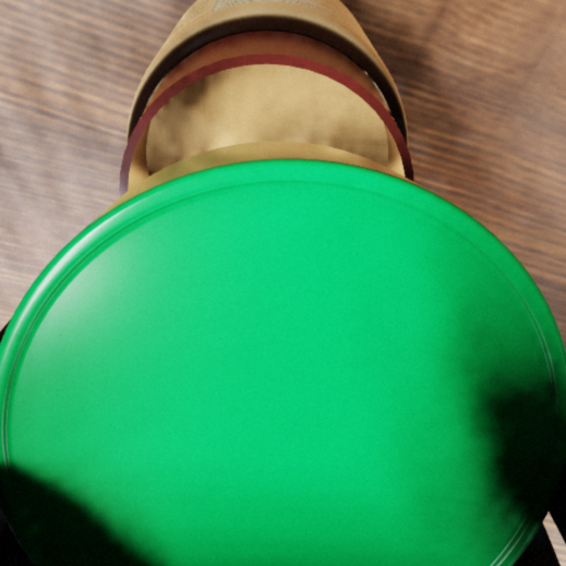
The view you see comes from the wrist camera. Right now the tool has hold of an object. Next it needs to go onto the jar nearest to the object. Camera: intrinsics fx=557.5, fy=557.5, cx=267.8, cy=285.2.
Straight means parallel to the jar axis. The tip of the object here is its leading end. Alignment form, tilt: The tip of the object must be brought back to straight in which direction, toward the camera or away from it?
The tip must be brought back 18° toward the camera.
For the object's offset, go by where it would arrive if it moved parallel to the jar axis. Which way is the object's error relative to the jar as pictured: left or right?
Right
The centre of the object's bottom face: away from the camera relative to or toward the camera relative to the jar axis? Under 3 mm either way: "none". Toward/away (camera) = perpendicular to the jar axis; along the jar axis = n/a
Away
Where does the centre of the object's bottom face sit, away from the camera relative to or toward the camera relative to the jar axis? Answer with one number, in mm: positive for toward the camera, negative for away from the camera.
-5
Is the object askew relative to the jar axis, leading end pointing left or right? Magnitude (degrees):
Left, 2°
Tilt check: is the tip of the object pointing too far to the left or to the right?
left
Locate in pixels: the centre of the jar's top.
[266, 207]
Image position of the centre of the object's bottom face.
[275, 372]
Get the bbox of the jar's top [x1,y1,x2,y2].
[117, 52, 412, 320]
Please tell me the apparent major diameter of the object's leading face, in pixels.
452 px
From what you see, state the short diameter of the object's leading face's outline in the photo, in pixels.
410 px
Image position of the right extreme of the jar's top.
[413, 206]
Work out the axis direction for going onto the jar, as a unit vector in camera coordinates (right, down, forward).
[0.00, -0.58, 0.81]
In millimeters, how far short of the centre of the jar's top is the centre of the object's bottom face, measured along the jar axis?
42 mm
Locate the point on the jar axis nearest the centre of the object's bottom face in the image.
[265, 346]
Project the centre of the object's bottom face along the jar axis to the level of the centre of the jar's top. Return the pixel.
[273, 229]
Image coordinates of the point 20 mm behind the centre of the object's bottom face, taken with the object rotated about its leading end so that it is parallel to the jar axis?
[276, 493]
